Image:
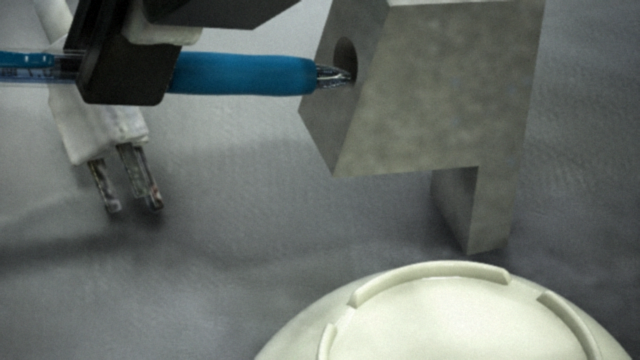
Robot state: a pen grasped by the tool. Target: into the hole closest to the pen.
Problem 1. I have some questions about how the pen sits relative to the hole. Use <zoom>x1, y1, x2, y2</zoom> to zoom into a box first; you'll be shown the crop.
<zoom>230, 0, 430, 200</zoom>
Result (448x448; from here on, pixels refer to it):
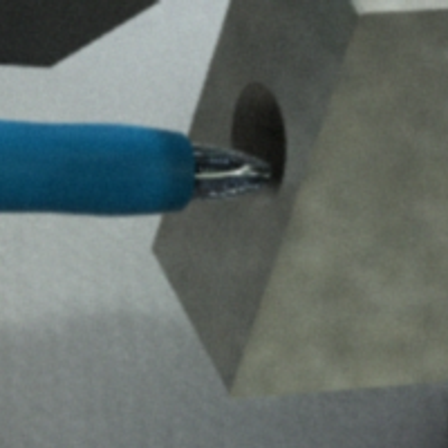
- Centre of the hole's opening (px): (258, 143)
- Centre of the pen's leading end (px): (266, 175)
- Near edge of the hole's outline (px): (286, 141)
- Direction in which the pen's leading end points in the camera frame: [0.88, 0.00, 0.48]
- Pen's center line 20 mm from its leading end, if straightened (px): (116, 184)
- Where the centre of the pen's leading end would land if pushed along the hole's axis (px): (277, 174)

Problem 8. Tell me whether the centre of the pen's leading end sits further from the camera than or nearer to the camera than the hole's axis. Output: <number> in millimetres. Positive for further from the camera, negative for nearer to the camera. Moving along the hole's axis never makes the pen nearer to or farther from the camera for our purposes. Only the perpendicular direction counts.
-4.7

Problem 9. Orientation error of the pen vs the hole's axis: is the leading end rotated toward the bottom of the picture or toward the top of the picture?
Down

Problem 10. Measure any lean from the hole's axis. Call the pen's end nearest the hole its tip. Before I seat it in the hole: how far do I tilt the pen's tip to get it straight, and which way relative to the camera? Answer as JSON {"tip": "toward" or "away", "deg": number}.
{"tip": "toward", "deg": 3}

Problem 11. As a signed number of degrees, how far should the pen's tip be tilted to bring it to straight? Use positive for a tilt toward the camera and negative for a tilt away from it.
+3°
